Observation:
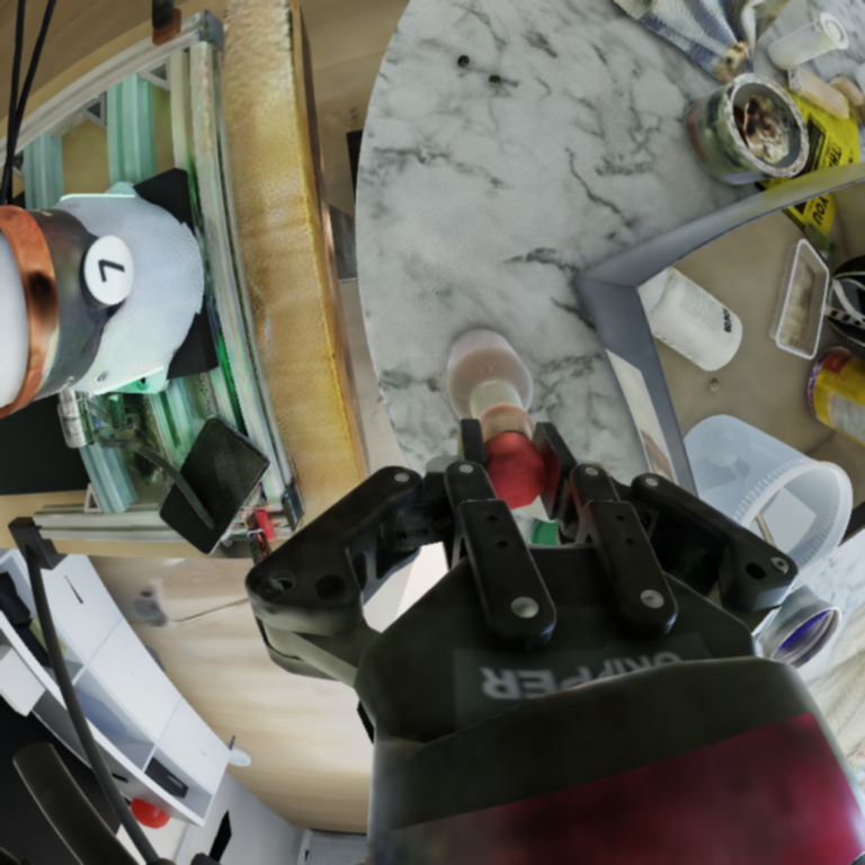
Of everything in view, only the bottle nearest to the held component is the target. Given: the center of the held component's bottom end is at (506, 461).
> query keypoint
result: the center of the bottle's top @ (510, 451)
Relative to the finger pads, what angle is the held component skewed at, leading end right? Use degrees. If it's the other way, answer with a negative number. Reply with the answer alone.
0
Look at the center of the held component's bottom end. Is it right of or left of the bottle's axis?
Left
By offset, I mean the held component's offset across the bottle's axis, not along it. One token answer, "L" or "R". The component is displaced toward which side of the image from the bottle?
L
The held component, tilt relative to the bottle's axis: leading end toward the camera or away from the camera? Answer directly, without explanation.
Toward
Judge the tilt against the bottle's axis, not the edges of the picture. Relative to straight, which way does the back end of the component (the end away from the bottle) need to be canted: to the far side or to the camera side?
Camera side
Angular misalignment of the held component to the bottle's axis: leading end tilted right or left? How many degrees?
0°
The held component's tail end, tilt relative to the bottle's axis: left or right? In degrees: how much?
0°
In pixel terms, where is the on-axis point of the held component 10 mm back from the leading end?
(510, 475)
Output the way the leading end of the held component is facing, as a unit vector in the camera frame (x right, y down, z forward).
[0.01, -0.44, 0.90]
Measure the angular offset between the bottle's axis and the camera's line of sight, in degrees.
25°
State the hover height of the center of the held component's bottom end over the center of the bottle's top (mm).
7.7 mm
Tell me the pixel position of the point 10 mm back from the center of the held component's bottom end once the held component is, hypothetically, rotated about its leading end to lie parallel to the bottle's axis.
(510, 473)
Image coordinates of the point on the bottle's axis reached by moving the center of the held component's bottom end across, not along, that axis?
(512, 459)
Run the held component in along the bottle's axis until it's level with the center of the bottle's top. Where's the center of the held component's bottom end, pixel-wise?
(504, 453)
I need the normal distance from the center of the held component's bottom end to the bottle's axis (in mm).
2.2 mm
